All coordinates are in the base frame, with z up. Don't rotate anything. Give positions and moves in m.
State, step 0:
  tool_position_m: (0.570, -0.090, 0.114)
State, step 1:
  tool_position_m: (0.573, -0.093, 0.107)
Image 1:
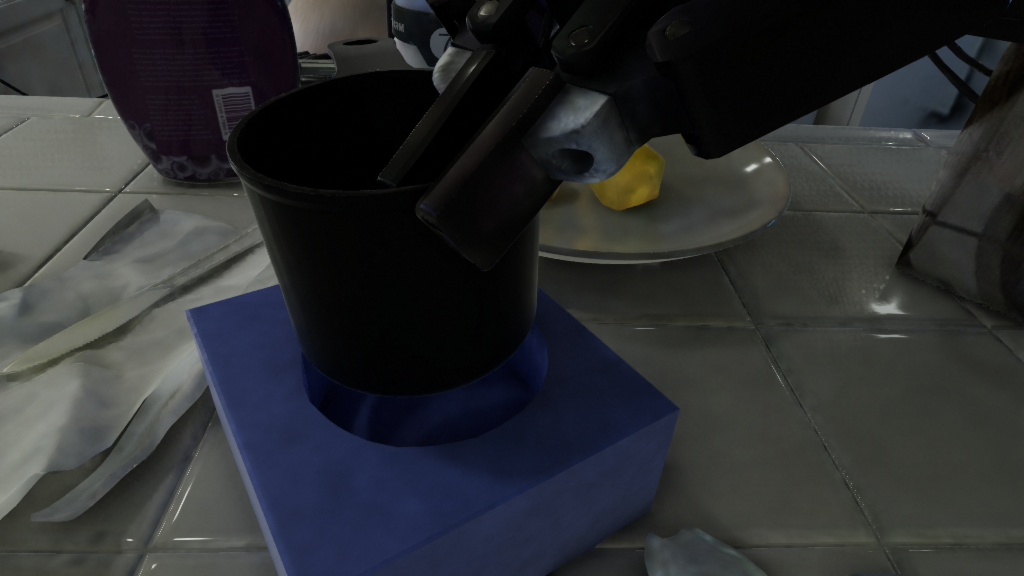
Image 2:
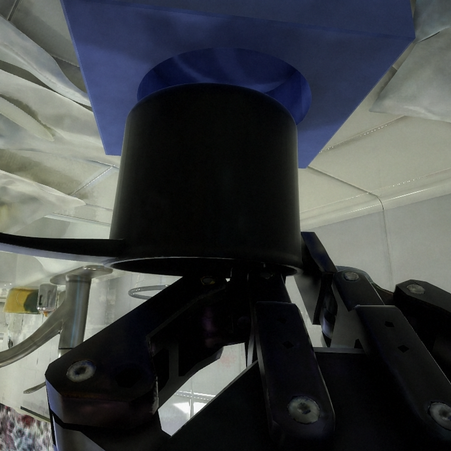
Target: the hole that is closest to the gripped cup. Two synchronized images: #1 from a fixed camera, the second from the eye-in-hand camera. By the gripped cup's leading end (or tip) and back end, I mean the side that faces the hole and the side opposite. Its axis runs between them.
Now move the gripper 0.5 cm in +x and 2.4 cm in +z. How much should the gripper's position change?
(0.005, 0.000, 0.024)
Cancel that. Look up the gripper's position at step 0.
(0.570, -0.090, 0.114)
